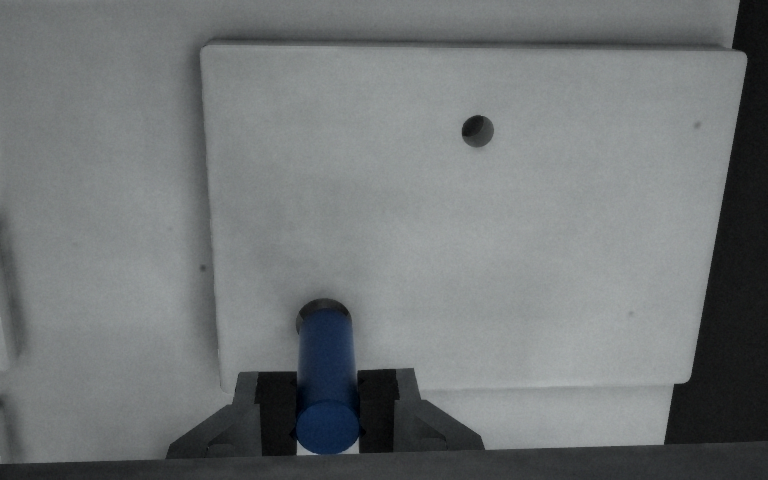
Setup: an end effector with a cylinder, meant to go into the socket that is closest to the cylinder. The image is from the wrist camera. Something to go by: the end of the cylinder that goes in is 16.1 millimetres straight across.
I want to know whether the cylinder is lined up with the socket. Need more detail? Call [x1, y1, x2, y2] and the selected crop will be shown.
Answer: [210, 240, 430, 460]
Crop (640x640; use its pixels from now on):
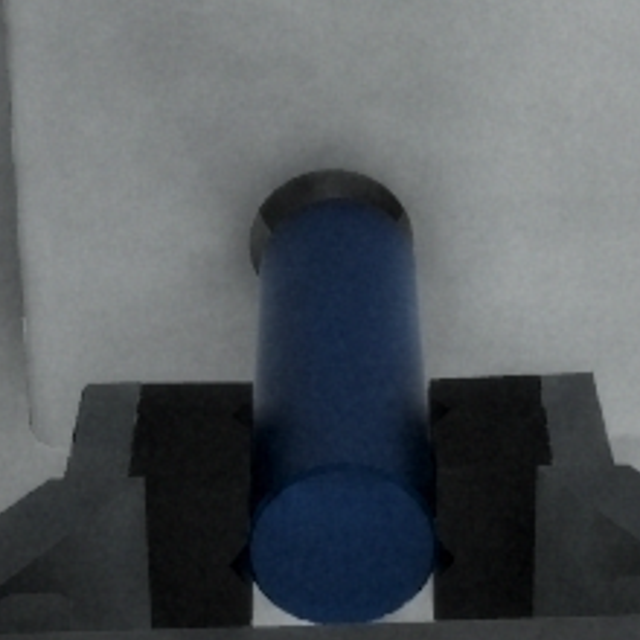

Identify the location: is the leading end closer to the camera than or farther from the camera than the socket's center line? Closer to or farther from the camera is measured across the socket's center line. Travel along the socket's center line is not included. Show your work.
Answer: Leading end at (338, 266), socket at (331, 244)
Gap along the axis ≈ 1.4 mm
Pushed straight in, it lands at (338, 260)
Its miss has a component of 15.4 px farther from the camera
Scale that way ≈ 8.66 px/mm
Offset = 15.4 / 8.66 = 1.8 mm
So: Farther

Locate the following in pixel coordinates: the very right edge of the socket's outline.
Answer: (413, 243)

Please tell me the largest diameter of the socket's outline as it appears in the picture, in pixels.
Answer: 162

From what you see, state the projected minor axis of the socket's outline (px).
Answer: 145

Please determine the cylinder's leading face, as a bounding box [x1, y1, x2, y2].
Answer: [260, 196, 415, 334]

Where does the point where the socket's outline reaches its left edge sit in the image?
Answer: (250, 245)

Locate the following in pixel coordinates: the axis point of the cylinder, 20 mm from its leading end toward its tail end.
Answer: (338, 362)

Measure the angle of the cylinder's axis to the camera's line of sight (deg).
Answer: 27

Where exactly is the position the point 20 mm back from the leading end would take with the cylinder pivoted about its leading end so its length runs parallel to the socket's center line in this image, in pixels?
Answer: (338, 361)
